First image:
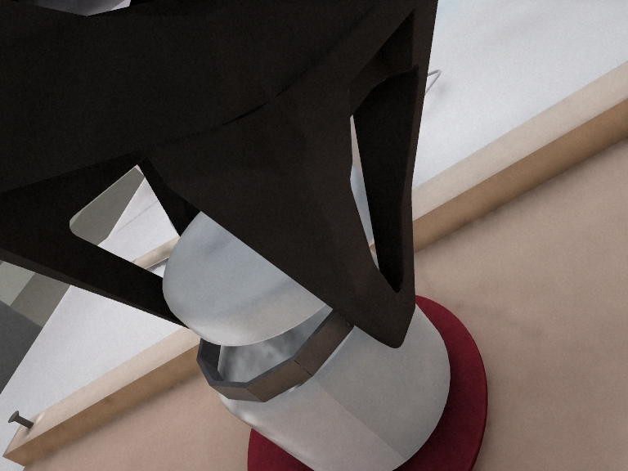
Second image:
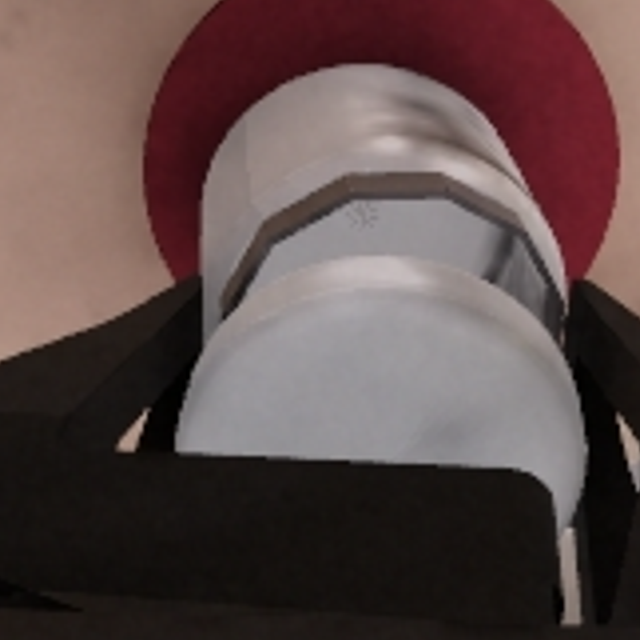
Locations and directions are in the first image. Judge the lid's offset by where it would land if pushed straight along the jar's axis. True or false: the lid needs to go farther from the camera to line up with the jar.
False

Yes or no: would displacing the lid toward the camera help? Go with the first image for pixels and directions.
Yes

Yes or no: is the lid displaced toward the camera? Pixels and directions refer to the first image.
No

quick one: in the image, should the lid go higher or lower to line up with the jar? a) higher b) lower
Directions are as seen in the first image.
b

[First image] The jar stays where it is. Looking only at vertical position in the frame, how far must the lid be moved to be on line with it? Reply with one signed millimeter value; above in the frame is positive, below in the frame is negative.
-10 mm

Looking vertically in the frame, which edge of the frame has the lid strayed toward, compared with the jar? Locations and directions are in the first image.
The top edge

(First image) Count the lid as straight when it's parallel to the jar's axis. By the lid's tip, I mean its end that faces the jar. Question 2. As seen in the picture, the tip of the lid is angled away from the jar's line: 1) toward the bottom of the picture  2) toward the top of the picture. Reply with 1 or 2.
1

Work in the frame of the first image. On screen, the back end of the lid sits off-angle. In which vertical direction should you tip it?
Down

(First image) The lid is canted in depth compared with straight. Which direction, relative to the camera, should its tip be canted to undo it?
Toward the camera
